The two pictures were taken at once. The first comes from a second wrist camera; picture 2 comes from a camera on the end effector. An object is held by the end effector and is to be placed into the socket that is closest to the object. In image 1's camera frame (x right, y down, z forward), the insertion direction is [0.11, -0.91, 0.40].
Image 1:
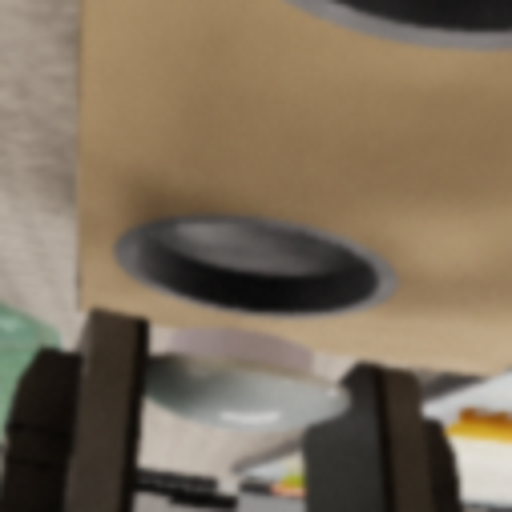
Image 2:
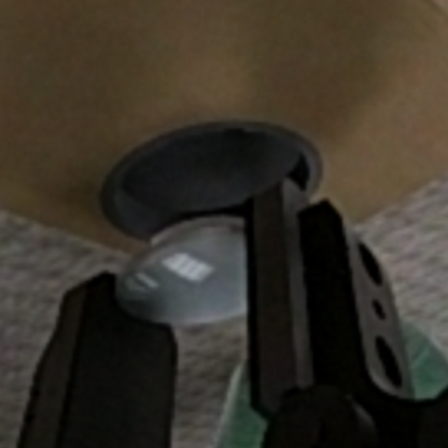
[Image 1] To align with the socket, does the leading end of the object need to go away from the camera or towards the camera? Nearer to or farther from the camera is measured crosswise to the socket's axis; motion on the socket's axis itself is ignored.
Away
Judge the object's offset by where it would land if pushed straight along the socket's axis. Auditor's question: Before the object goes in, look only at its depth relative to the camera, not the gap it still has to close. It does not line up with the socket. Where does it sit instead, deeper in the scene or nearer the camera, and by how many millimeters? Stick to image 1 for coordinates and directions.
Nearer the camera, 3.8 mm
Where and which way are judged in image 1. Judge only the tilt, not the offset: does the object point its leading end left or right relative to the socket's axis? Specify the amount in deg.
1° right
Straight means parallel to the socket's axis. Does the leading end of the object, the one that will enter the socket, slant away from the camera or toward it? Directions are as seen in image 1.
toward
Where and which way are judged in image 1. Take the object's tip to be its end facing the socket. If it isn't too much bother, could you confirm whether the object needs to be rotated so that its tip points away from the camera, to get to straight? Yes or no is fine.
Yes
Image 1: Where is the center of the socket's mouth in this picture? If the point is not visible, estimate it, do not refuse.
(254, 274)
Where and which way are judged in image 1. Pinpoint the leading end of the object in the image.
(241, 348)
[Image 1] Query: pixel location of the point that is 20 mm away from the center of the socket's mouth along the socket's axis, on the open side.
(237, 415)
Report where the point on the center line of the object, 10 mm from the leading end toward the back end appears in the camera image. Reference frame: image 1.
(230, 423)
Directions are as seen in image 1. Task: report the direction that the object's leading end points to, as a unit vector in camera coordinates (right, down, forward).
[0.12, -0.92, 0.37]
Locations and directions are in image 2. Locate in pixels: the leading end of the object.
(203, 246)
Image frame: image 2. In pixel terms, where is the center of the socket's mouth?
(214, 189)
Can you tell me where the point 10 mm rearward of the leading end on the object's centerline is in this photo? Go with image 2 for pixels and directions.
(213, 303)
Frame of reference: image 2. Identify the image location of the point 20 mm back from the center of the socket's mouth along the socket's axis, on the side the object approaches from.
(231, 294)
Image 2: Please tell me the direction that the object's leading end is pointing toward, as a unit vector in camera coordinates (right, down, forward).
[-0.22, -0.75, 0.63]
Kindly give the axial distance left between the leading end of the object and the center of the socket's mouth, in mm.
11.8
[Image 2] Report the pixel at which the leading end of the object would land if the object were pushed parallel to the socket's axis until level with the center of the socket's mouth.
(195, 186)
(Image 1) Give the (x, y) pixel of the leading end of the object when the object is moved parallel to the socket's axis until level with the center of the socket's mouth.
(251, 263)
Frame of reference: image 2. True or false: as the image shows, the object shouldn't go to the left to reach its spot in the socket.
True
